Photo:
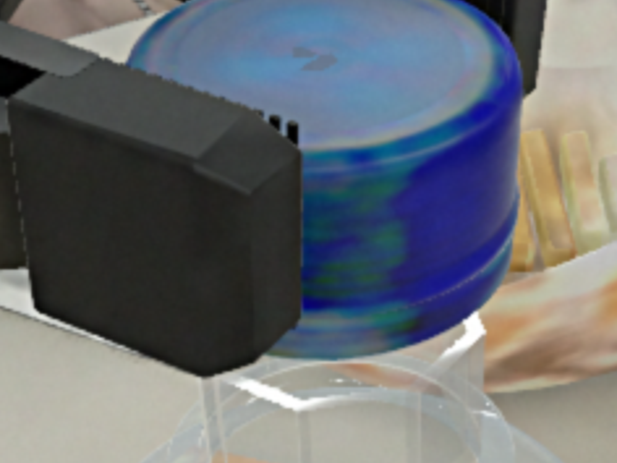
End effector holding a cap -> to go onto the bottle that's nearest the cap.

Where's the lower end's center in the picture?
(322, 244)
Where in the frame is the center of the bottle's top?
(333, 318)
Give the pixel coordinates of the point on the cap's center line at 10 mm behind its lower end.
(321, 138)
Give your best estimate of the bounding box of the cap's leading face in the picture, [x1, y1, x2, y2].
[134, 144, 511, 363]
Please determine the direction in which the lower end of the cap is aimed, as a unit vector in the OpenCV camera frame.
[0.02, 0.70, 0.71]
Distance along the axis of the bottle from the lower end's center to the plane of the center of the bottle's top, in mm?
7.5 mm
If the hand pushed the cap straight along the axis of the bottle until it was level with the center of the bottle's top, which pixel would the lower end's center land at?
(326, 318)
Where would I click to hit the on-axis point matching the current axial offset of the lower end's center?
(329, 244)
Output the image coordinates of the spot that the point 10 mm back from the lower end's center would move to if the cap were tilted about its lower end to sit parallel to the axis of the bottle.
(317, 136)
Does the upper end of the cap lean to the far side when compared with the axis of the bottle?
No
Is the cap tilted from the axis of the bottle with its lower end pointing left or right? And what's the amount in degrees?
Left, 2.0 degrees
